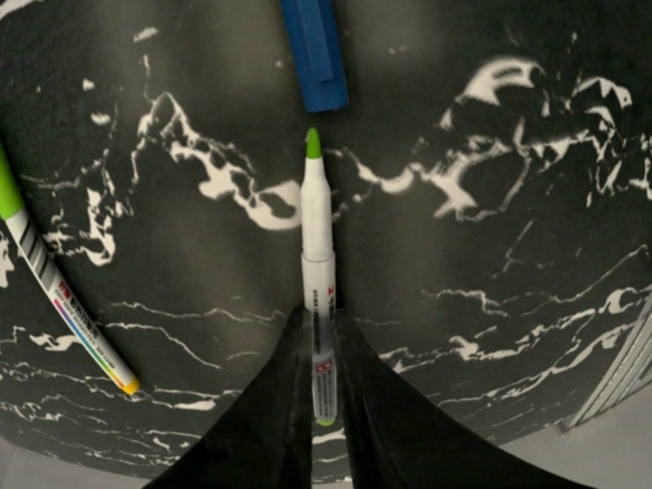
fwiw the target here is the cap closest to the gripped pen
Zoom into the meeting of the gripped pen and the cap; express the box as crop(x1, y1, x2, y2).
crop(230, 80, 400, 250)
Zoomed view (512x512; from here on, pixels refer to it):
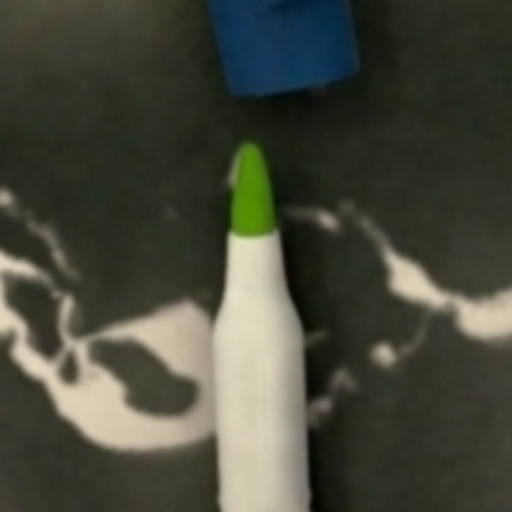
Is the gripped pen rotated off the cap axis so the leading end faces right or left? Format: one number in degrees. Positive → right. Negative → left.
+9.6
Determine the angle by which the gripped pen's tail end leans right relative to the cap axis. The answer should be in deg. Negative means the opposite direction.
-9.6
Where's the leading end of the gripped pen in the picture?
(250, 144)
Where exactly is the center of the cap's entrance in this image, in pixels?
(294, 80)
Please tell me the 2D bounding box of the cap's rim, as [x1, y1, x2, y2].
[239, 68, 350, 93]
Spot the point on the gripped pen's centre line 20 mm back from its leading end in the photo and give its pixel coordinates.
(259, 363)
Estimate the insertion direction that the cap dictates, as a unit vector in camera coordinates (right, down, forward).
[-0.19, -0.84, -0.51]
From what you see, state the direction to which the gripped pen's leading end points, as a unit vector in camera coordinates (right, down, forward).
[-0.02, -0.86, -0.52]
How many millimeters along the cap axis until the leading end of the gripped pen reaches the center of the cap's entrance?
4.5 mm
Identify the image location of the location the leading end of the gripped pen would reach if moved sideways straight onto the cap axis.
(305, 132)
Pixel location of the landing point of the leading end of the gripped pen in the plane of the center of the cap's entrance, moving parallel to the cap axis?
(239, 92)
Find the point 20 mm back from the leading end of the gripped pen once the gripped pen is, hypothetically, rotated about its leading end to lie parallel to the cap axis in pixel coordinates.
(295, 358)
